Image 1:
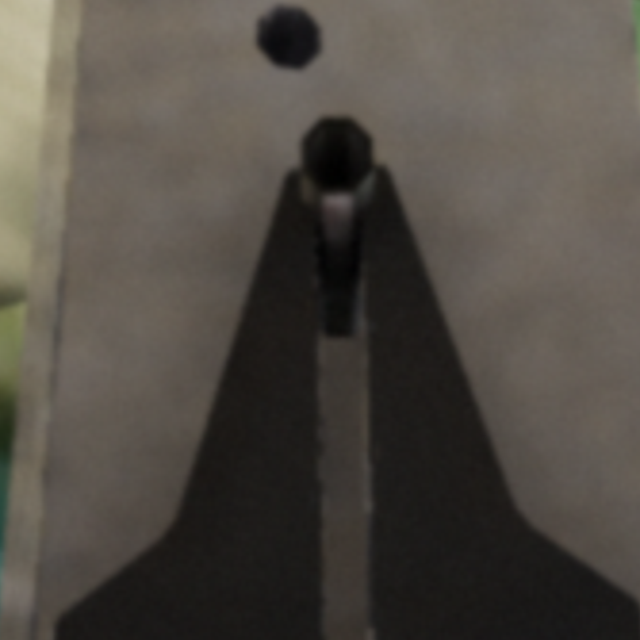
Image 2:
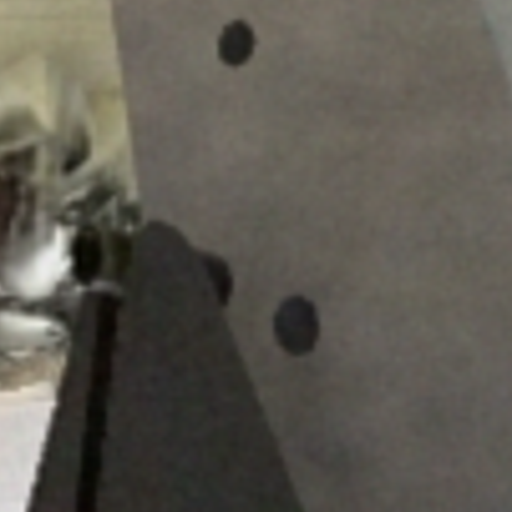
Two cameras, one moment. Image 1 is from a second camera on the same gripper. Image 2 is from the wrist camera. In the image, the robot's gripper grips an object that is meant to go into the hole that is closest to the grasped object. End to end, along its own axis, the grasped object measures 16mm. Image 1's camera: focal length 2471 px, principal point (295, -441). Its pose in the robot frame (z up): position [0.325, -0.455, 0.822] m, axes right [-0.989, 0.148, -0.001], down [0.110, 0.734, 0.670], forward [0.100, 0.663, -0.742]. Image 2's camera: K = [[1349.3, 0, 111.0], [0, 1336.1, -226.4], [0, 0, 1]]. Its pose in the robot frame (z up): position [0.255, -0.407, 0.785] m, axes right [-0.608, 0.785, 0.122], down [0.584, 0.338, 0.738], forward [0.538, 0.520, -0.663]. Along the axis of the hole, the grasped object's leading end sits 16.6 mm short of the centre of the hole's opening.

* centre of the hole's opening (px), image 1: (287, 432)
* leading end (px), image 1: (338, 299)
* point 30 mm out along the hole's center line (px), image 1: (382, 175)
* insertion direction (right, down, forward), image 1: [-0.18, 0.73, 0.66]
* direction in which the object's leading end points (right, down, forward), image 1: [0.02, 0.71, 0.70]
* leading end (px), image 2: (214, 282)
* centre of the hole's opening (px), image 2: (296, 325)
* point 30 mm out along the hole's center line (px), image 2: (134, 241)
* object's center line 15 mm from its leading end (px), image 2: (98, 257)
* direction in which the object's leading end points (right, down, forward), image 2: [0.69, 0.38, 0.62]
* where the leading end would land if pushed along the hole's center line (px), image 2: (297, 325)
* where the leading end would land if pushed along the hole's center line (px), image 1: (289, 433)
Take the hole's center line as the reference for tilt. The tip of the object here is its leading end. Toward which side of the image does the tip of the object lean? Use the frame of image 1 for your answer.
Right
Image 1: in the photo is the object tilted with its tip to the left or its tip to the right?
right
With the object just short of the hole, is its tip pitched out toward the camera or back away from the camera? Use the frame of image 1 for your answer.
Back away from the camera
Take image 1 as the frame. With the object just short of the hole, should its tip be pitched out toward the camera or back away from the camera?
Out toward the camera
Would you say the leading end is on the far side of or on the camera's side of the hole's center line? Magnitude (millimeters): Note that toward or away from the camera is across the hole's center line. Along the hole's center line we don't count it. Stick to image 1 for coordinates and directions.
0 mm
